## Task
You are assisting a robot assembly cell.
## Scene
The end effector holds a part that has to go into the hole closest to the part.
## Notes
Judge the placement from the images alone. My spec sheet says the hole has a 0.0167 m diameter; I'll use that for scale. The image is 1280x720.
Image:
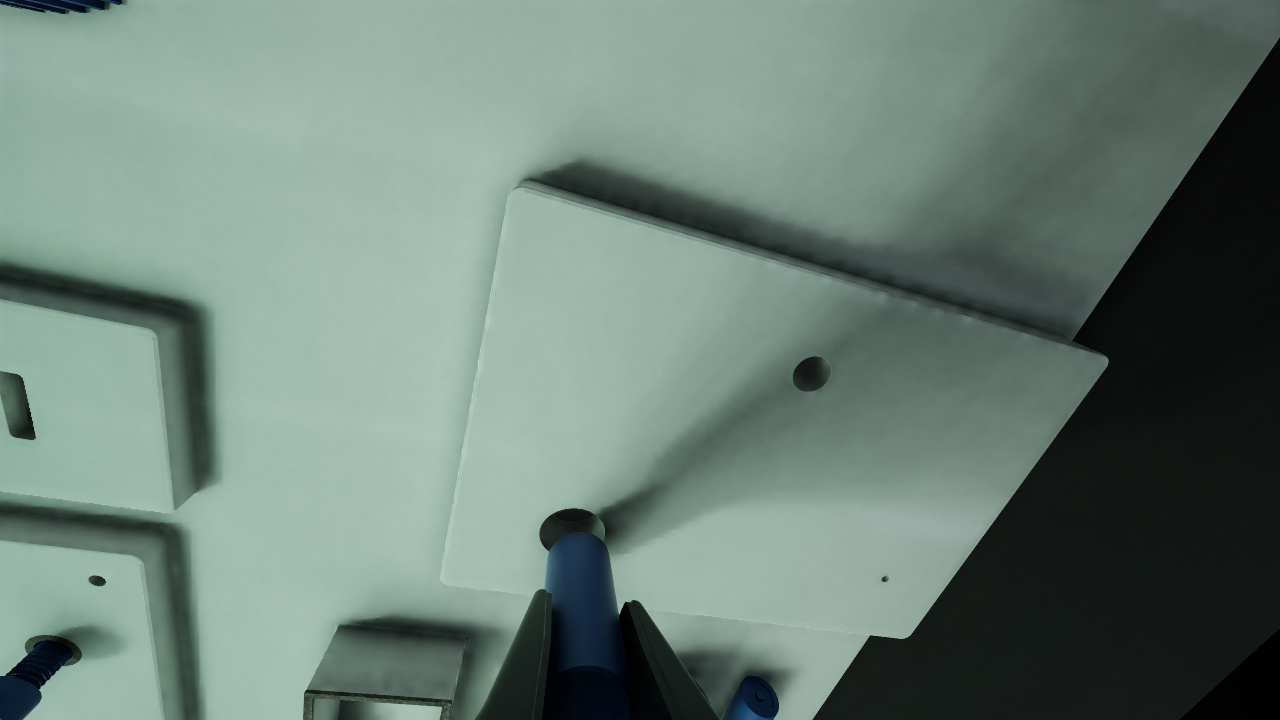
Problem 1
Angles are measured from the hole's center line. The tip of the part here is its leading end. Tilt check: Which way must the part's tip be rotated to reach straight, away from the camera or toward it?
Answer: The tip must be rotated 19.9° toward the camera.
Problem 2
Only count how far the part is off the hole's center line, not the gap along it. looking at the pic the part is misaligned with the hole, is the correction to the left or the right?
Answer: to the left
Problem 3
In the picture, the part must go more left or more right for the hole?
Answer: More left
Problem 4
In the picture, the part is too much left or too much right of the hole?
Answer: Too much right
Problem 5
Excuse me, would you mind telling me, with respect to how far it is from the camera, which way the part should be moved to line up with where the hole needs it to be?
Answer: Nearer the camera
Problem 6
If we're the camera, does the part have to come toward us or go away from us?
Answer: toward us
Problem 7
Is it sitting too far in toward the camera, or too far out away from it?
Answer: Too far out away from it
